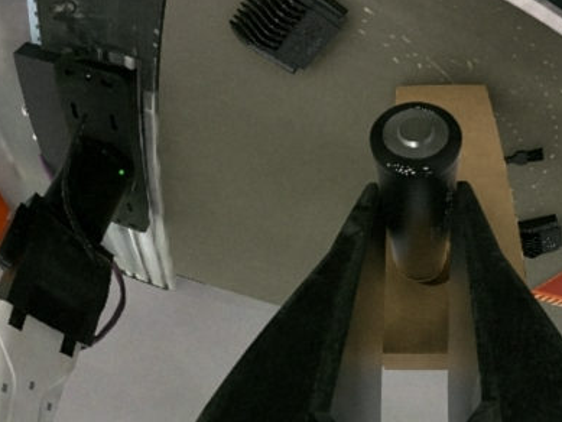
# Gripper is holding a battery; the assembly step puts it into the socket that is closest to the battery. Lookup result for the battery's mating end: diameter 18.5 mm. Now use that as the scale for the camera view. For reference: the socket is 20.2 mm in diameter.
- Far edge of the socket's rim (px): [430, 237]
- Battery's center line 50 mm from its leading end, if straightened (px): [410, 152]
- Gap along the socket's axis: 2.3 mm
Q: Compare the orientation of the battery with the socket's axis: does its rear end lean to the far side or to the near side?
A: Near side
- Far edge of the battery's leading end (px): [418, 234]
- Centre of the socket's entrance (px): [432, 260]
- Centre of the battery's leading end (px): [419, 257]
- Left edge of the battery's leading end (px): [394, 258]
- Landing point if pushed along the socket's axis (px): [420, 260]
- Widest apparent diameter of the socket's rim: 55 px
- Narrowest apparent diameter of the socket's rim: 48 px
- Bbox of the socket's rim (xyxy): [404, 237, 459, 285]
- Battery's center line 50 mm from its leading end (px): [417, 180]
